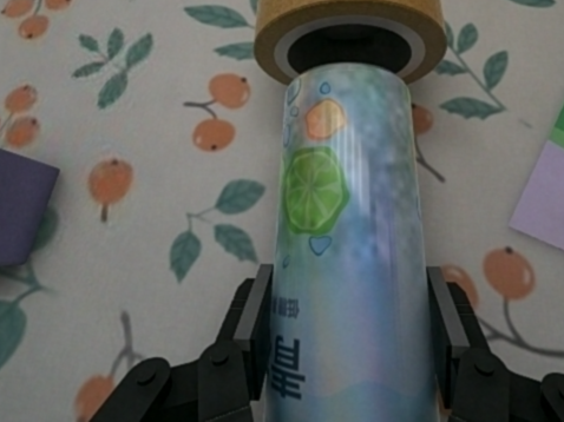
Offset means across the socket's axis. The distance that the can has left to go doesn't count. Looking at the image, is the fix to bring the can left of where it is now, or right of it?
The fix is to bring it right.
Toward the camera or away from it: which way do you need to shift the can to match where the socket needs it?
Toward
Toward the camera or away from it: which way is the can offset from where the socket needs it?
Away
